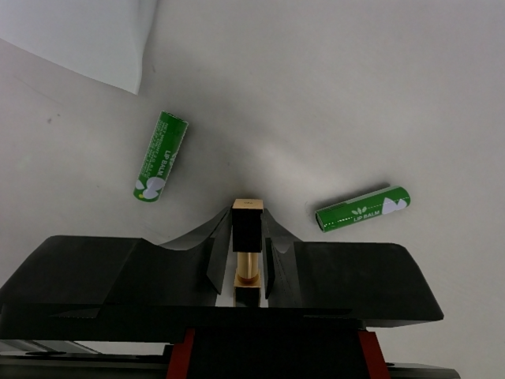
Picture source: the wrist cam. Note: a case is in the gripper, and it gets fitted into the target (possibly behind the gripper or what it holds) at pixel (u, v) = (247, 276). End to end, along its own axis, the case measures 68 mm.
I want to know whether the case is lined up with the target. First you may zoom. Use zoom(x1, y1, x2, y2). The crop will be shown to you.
zoom(200, 200, 310, 310)
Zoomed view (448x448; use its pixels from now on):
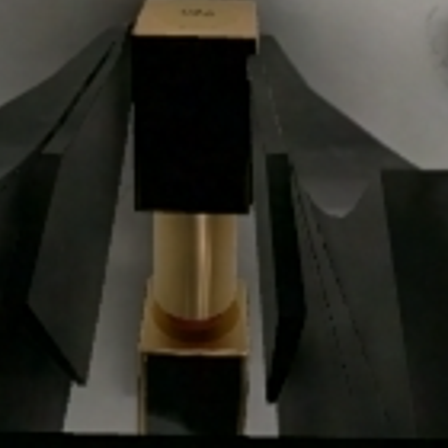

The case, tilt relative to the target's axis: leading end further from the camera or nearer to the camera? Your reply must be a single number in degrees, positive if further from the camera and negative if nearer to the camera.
+0.9

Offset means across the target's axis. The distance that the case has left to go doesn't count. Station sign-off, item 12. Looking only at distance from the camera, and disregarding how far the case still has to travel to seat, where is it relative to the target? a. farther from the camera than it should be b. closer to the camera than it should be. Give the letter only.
b

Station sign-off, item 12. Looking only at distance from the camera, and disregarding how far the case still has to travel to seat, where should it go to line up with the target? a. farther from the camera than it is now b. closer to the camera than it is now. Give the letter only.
a

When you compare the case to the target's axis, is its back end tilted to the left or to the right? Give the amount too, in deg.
left, 0.9°

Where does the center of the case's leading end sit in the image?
x=194, y=311

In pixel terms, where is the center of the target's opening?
x=195, y=310

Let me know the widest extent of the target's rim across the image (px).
88 px

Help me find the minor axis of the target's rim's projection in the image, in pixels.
62 px

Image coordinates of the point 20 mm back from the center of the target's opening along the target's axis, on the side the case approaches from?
x=198, y=229

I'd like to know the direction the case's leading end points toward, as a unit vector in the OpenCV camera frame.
[-0.02, 0.97, 0.25]

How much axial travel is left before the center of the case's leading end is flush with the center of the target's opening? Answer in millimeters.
1.1 mm

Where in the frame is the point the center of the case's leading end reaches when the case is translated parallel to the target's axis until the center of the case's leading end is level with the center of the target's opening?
x=194, y=315

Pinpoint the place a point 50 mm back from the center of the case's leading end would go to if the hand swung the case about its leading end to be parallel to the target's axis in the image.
x=200, y=98

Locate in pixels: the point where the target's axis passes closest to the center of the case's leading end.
x=195, y=306
